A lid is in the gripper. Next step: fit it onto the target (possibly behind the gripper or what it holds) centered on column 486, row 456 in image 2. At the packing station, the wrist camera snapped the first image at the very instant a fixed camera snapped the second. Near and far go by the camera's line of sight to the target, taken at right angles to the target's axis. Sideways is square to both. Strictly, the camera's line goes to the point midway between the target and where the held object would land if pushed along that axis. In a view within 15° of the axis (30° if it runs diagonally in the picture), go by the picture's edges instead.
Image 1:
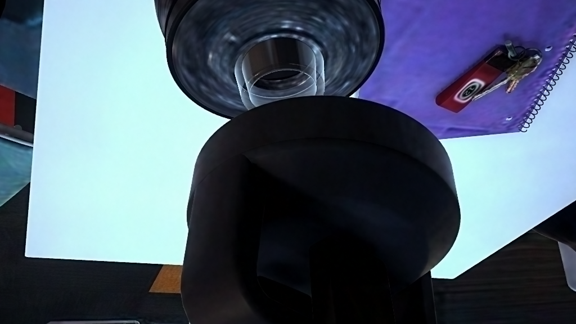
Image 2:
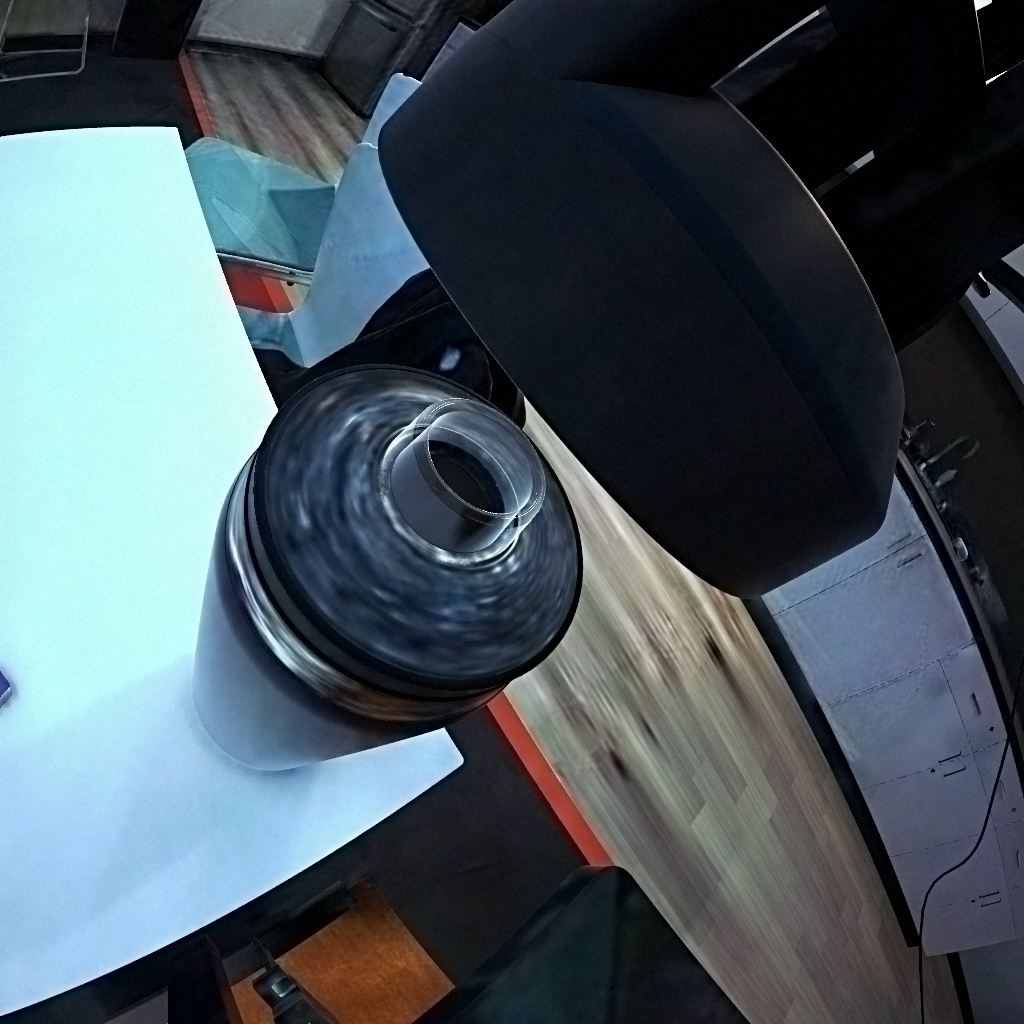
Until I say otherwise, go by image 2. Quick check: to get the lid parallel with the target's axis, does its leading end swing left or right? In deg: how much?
7 degrees right
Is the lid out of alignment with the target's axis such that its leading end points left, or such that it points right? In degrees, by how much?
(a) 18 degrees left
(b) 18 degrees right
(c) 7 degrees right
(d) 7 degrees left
d
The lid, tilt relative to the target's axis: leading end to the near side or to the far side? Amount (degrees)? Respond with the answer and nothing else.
9 degrees to the near side
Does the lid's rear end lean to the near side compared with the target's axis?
no
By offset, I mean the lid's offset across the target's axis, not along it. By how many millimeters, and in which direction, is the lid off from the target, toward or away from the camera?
7 mm toward the camera
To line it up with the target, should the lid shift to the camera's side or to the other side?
the other side
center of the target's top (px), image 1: [283, 95]
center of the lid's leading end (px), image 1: [321, 190]
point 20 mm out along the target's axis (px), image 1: [290, 143]
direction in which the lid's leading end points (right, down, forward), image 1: [0.04, -0.75, 0.66]
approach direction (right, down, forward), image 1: [-0.12, -0.82, 0.55]
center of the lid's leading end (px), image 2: [616, 325]
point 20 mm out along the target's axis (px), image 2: [552, 388]
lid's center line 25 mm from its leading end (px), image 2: [771, 214]
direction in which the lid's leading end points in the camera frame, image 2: [-0.70, 0.46, 0.54]
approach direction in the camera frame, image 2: [-0.55, 0.47, 0.69]
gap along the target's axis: 0.038 m
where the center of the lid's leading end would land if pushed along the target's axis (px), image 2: [468, 476]
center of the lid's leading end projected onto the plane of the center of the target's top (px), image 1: [303, 93]
